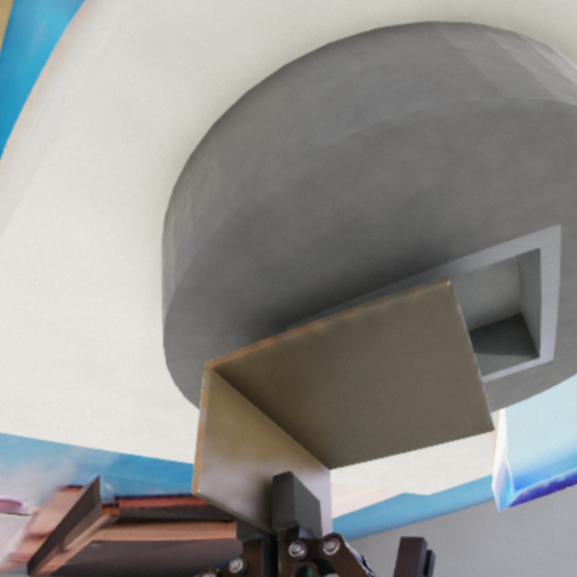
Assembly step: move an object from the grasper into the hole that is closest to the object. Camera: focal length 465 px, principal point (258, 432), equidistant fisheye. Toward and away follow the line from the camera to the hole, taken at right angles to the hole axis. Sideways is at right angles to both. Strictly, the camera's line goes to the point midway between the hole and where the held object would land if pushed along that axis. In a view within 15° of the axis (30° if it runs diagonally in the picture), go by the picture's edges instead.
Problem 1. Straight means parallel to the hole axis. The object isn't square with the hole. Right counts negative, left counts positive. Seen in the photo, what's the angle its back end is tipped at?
4°

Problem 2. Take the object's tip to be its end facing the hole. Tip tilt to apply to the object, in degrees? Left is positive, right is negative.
+4°

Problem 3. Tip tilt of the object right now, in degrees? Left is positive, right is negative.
-4°

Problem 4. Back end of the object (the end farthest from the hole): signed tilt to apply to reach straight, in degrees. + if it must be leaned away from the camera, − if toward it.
11°

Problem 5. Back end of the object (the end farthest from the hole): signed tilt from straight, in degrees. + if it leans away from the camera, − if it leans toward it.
-11°

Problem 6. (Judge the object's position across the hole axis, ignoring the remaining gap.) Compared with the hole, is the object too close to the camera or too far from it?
Too close

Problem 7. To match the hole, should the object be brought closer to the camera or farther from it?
Farther

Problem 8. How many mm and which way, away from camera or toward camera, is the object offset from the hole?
24.5 mm toward the camera.

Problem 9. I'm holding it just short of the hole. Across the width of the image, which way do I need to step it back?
To the right.

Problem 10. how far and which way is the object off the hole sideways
31.5 mm left
